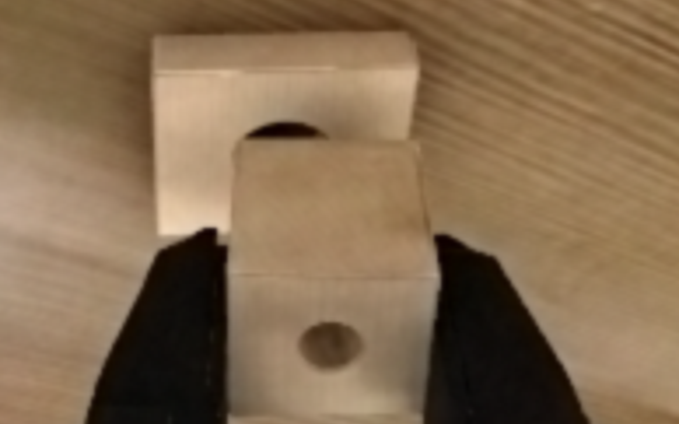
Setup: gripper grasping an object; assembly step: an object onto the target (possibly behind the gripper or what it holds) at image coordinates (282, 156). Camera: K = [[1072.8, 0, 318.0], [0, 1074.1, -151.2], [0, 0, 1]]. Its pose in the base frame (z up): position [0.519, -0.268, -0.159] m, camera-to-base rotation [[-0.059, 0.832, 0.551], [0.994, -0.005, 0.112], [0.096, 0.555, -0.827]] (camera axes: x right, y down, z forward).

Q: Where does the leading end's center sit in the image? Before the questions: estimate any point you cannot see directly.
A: (324, 205)
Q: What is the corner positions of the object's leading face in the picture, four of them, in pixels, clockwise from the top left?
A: (235, 136), (419, 138), (407, 269), (235, 268)
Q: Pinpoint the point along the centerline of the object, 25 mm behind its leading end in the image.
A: (329, 323)
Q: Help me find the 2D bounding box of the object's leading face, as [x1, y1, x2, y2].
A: [235, 136, 419, 269]
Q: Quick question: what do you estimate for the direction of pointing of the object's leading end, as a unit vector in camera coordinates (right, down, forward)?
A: [-0.02, -0.42, 0.91]
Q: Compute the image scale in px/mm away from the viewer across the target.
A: 3.7
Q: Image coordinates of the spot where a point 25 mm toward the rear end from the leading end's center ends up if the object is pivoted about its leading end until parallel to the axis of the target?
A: (341, 340)
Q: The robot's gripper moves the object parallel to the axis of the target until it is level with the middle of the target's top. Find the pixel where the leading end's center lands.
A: (318, 154)
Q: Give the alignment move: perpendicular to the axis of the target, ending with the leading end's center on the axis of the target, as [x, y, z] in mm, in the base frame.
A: [0.2, -6.5, 0.0]
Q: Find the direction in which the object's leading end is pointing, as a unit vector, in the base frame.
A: [0.16, 0.08, -0.98]
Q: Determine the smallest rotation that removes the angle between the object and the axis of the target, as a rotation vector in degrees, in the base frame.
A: [-5, 9, 0]
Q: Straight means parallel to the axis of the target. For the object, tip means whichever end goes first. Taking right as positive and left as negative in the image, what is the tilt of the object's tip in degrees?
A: 4°
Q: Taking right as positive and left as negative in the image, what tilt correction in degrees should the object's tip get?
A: -4°
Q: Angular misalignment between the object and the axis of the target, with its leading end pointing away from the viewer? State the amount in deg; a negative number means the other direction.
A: 9
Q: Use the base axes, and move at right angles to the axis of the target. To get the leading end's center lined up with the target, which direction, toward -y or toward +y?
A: -y
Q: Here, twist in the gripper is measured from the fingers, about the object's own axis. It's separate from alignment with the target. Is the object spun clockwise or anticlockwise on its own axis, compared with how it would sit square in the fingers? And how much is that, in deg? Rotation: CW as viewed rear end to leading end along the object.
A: 0°
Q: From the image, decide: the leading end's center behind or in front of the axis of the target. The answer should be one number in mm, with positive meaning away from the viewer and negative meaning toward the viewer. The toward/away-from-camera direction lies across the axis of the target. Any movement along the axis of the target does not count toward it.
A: 0.6
